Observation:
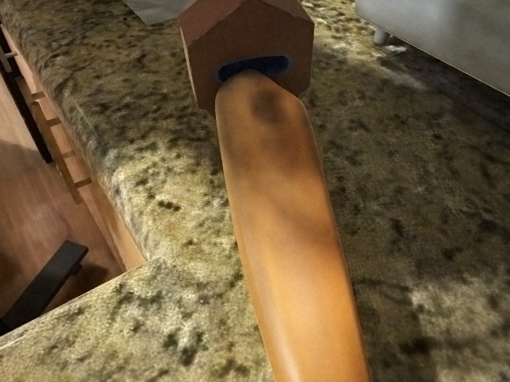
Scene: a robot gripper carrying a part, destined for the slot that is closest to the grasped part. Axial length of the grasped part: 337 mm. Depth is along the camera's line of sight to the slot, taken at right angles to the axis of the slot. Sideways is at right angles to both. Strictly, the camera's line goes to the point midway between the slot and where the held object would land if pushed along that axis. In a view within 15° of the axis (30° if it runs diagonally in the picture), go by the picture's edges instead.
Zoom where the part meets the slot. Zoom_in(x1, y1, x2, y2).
zoom_in(150, 0, 460, 310)
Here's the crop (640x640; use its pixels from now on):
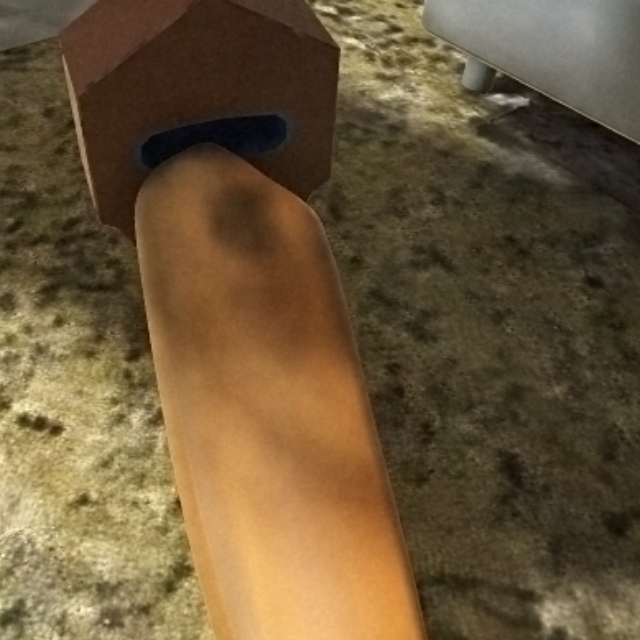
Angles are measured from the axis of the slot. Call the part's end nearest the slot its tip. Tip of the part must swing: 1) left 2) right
1
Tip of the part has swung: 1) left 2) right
2
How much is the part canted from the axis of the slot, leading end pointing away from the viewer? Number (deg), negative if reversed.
6.5
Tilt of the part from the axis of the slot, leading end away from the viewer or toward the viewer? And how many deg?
6.5 deg away
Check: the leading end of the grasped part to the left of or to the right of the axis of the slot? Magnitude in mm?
4.3 mm left
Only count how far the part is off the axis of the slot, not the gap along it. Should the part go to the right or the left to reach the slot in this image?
The right
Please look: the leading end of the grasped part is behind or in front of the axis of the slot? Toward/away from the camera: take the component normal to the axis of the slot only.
Behind
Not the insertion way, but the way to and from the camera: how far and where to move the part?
2.3 mm closer to the camera
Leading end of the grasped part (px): [202, 162]
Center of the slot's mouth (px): [214, 141]
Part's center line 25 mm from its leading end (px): [217, 225]
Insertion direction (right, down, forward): [-0.25, -0.73, 0.64]
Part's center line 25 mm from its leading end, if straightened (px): [232, 231]
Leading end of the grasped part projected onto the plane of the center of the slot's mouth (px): [200, 158]
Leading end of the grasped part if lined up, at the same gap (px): [216, 145]
